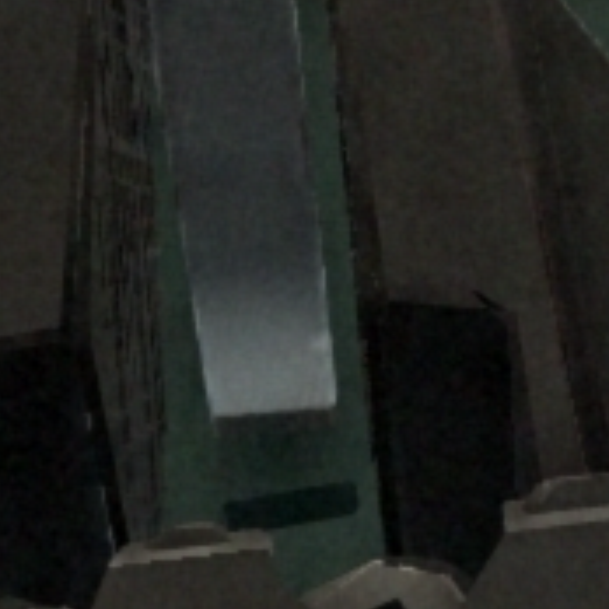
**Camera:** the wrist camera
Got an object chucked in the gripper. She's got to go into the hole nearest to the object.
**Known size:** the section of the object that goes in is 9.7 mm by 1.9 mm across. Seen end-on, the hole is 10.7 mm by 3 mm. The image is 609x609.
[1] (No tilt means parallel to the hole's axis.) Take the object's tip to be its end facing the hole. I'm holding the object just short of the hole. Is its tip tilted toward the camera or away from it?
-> Toward the camera.
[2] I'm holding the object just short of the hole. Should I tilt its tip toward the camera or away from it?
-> Away from the camera.
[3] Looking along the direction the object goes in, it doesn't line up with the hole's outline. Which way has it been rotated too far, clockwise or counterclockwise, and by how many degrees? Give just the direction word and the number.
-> clockwise 4.9
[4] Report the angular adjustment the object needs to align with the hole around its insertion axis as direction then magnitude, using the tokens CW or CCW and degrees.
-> CCW 4.9
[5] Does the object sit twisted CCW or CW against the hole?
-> It sits twisted 4.9° CW.
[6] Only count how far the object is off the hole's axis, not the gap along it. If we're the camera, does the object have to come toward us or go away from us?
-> toward us
